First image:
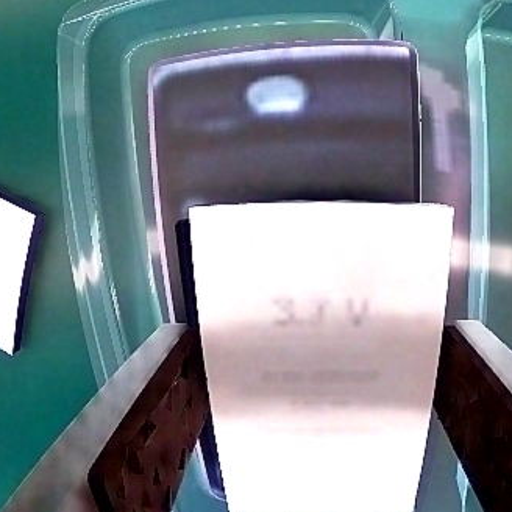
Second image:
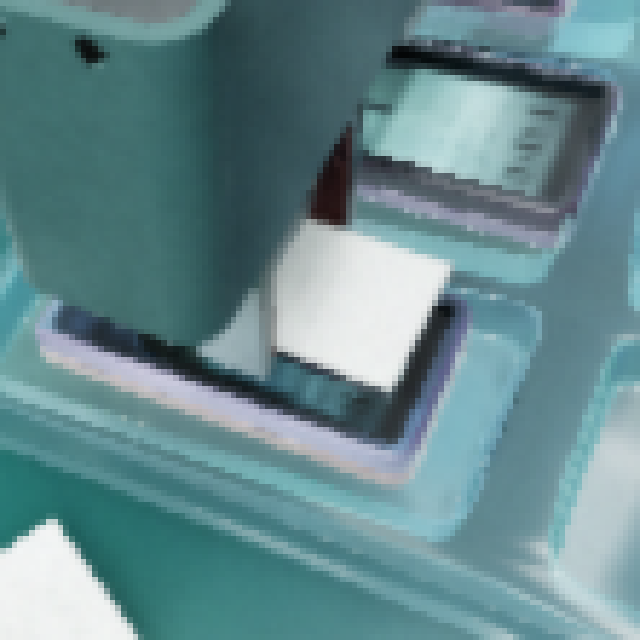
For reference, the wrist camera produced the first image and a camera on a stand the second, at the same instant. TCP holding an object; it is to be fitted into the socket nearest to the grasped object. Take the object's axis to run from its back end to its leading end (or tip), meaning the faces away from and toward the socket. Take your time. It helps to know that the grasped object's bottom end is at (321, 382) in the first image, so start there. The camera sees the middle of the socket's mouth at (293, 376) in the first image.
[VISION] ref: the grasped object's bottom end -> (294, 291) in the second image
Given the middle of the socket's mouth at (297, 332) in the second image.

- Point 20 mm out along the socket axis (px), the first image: (283, 430)
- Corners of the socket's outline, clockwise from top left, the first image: (172, 218), (401, 207), (388, 493), (220, 492)
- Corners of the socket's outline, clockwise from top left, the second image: (210, 234), (457, 306), (398, 446), (143, 356)
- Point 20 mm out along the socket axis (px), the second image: (295, 289)
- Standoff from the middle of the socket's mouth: 8.7 mm
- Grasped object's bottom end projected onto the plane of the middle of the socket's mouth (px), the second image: (295, 310)
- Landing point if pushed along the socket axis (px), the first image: (322, 363)
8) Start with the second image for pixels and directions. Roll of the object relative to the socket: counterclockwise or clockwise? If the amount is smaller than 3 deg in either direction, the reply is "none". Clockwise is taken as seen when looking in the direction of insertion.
none
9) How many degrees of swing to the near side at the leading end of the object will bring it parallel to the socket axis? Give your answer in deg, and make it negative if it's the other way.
-1
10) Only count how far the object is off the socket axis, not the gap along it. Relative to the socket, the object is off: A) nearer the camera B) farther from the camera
B
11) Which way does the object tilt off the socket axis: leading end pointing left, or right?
Left
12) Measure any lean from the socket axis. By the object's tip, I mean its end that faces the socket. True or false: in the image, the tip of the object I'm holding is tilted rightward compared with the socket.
False
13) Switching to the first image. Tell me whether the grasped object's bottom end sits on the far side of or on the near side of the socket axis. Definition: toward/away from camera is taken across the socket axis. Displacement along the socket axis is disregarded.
Near side
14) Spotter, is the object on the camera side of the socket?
Yes
